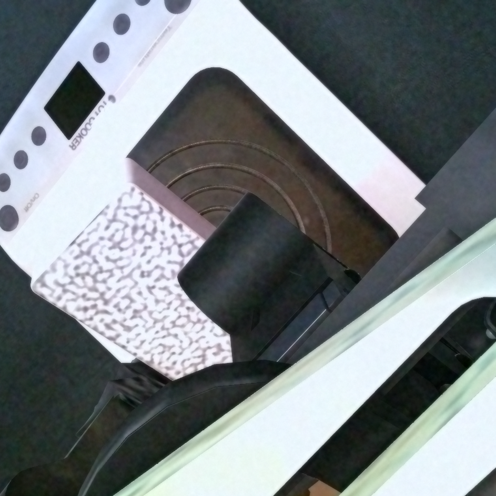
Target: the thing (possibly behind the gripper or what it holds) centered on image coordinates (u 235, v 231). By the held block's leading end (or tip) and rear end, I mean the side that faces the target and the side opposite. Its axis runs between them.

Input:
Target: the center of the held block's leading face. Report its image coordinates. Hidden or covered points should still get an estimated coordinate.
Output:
(177, 276)
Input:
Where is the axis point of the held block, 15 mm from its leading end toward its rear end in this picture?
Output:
(183, 302)
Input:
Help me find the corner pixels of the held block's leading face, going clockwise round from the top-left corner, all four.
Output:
(122, 150), (305, 298), (222, 378), (33, 250)
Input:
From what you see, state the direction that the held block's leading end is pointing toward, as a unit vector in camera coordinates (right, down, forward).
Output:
[-0.18, -0.46, 0.87]
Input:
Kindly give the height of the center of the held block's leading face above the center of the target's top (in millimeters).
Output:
89.7
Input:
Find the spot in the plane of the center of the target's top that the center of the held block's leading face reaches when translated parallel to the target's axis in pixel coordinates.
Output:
(242, 214)
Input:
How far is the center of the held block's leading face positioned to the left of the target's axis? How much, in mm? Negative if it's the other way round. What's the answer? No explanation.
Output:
-2.8
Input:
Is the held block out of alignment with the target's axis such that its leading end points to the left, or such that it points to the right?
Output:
left
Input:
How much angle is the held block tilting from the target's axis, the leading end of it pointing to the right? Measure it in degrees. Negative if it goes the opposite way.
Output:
-23
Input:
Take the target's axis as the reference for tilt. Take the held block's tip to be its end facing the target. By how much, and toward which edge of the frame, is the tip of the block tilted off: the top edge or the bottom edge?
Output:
11° toward the top edge
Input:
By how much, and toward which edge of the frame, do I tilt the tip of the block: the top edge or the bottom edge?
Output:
11° toward the bottom edge
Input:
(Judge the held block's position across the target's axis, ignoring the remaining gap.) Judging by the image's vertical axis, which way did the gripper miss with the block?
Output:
Up
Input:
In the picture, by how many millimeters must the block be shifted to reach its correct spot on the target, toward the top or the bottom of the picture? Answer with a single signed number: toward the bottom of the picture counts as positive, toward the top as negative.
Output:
+7.1 mm
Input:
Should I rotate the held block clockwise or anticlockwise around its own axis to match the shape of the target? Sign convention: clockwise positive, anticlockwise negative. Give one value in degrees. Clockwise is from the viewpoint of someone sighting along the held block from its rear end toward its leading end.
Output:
-2
